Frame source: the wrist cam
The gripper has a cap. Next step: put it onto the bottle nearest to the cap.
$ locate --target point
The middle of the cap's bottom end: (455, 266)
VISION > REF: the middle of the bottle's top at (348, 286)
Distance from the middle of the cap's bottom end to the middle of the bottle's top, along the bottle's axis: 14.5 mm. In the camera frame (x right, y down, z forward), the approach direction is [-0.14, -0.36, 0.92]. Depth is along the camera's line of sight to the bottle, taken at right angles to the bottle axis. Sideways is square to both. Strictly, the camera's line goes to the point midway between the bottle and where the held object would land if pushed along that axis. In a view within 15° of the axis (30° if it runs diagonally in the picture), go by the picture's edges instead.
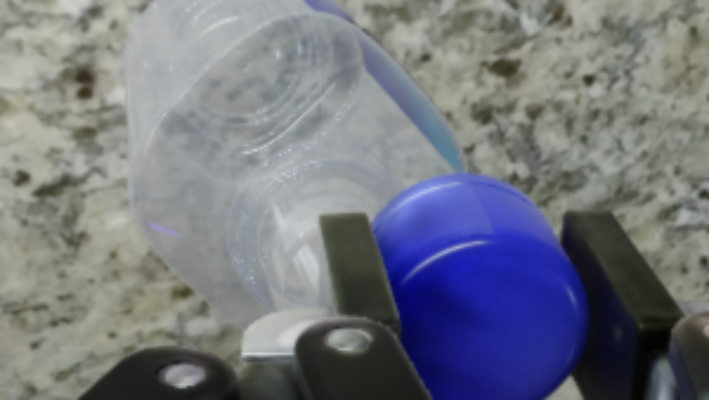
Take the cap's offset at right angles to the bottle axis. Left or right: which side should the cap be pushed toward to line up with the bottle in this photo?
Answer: left
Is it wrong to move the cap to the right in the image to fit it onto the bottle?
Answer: Yes
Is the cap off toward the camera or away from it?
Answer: toward
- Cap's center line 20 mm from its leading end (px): (480, 326)
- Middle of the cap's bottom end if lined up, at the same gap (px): (365, 324)
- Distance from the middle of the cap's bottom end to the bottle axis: 1.65 cm
